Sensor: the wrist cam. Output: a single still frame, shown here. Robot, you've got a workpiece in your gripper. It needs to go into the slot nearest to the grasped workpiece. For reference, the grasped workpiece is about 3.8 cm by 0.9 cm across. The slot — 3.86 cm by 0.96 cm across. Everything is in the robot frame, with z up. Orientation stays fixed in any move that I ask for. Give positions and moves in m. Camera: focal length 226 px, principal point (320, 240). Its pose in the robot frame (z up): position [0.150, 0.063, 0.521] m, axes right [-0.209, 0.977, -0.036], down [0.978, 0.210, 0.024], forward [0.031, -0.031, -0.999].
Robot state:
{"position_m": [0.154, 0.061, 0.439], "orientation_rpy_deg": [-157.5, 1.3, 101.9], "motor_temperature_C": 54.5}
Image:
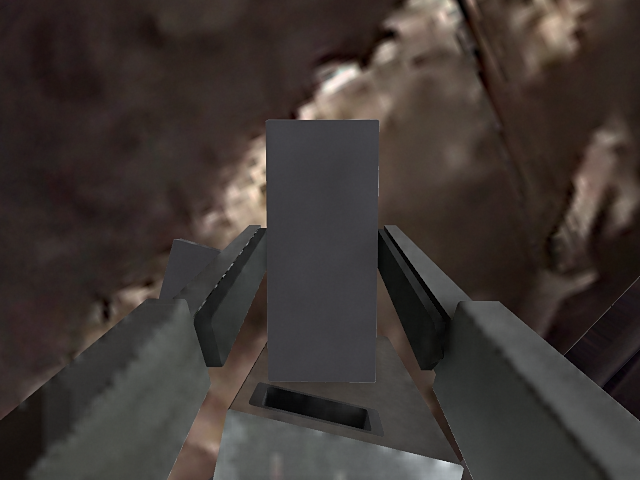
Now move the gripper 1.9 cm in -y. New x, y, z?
[0.154, 0.042, 0.439]

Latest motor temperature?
54.5 C

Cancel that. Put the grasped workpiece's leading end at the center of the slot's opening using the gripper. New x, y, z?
[0.165, 0.062, 0.441]
